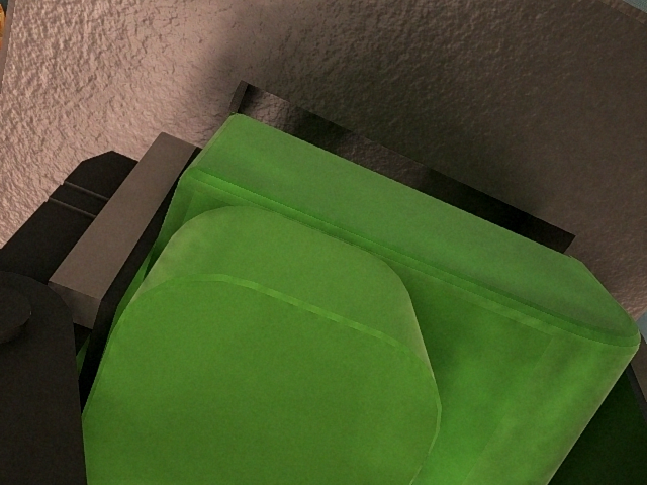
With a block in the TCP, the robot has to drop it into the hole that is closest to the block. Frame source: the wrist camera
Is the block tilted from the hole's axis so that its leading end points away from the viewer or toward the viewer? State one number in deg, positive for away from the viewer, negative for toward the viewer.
14

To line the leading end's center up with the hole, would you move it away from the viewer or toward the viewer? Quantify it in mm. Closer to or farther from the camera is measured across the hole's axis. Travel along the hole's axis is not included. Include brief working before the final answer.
Leading end at (333, 344), hole at (336, 293)
Gap along the axis ≈ 15.1 mm
Pushed straight in, it lands at (341, 292)
Its miss has a component of 1.4 px toward the viewer
Scale that way ≈ 4.04 px/mm
Offset = 1.4 / 4.04 = 0.3 mm
Answer: Away, 0.3 mm

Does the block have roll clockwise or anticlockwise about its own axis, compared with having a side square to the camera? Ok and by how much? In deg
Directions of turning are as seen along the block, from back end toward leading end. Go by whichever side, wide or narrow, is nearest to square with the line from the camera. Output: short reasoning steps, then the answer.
Across its leading end, its midline runs from (165, 279) to (490, 404)
Square to the camera, that would run from (157, 350) to (511, 337)
So it's rolled about 26° clockwise
Answer: Clockwise, 26 degrees

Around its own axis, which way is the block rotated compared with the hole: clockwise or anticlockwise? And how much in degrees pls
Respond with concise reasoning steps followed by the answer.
Across its leading end, its midline runs from (165, 279) to (490, 404)
Matched to the hole, that would run from (166, 276) to (488, 407)
So it's rolled about 1° anticlockwise
Answer: Anticlockwise, 1 degree
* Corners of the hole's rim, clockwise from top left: (239, 79), (577, 236), (405, 446), (139, 339)
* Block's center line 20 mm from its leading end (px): (336, 409)
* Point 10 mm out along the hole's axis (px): (331, 326)
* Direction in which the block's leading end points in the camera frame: [0.00, -0.34, 0.94]
